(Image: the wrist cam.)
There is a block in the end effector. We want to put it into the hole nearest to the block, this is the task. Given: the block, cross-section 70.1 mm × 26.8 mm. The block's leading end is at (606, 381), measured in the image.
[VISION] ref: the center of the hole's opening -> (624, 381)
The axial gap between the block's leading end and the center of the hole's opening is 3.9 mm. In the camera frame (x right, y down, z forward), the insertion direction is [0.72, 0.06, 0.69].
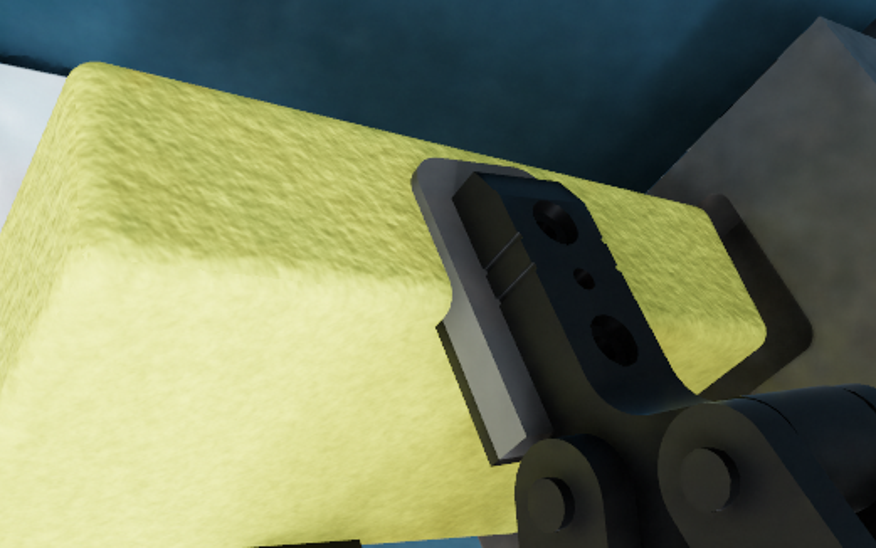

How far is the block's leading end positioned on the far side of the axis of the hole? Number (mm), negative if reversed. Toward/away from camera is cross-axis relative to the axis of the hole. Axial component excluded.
0.8
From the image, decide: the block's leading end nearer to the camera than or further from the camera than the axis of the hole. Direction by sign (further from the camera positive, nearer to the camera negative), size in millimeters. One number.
0.8
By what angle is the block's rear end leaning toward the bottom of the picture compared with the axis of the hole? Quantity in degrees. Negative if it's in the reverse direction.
-6.4
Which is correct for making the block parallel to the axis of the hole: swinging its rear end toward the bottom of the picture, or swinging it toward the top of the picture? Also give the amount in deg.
Down, 6.4 degrees
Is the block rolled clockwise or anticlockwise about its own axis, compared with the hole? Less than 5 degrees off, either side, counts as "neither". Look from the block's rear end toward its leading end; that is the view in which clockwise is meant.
neither
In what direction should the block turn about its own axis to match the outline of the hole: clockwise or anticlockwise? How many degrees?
Anticlockwise, 1.3 degrees
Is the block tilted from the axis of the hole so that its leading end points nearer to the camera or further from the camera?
Nearer
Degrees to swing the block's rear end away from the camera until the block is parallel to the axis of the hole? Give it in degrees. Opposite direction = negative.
-3.6
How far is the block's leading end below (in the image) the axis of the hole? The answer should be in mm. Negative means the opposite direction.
-0.3
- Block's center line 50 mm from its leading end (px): (359, 367)
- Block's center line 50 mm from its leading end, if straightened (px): (371, 405)
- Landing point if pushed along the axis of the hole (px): (620, 380)
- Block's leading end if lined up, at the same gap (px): (610, 383)
